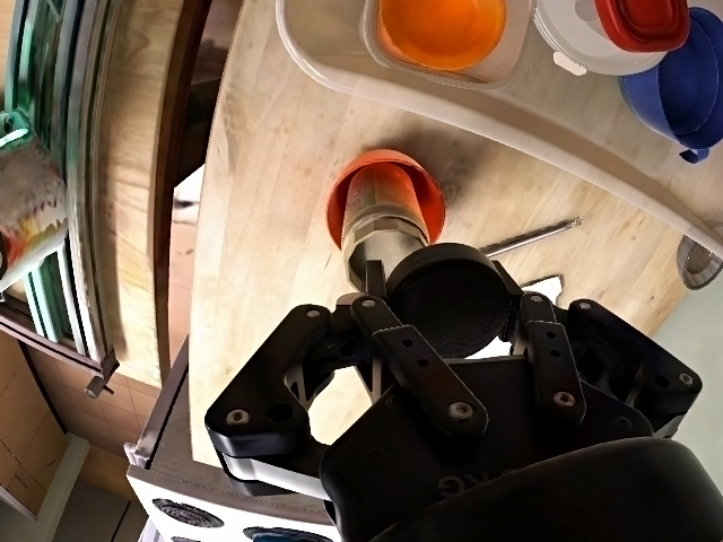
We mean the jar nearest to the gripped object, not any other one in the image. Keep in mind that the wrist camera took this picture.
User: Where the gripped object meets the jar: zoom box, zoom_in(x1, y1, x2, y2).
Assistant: zoom_in(320, 130, 570, 380)
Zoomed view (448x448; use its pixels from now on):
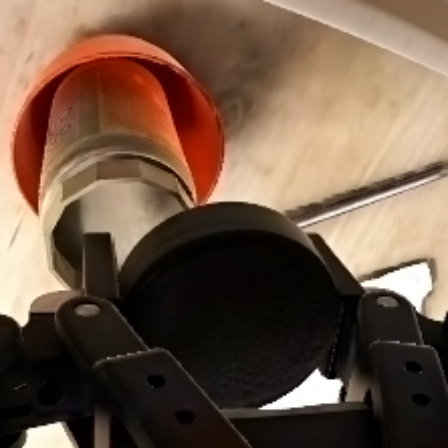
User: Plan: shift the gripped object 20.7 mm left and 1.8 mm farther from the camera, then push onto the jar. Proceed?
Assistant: No. Swing the gripped object's rear end 4 degrees farther from the camera, pivoting on its leading end. Then make that move, and guide it straight on.
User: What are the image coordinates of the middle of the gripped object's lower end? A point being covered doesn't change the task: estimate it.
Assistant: (219, 296)
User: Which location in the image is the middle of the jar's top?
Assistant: (123, 247)
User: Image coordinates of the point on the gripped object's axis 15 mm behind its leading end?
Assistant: (232, 335)
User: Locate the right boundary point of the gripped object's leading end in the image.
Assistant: (320, 273)
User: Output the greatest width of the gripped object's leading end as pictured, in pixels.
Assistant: 212 px
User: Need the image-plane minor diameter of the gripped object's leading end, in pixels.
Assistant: 175 px
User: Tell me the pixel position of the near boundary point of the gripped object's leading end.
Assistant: (202, 201)
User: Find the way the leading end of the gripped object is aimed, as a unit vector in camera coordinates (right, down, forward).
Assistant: [0.00, -0.48, 0.88]
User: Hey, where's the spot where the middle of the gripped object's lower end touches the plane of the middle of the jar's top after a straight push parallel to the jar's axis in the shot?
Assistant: (197, 225)
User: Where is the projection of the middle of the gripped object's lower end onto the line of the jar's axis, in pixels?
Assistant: (132, 321)
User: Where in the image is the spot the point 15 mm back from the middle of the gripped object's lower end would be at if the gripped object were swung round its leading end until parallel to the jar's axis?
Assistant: (231, 339)
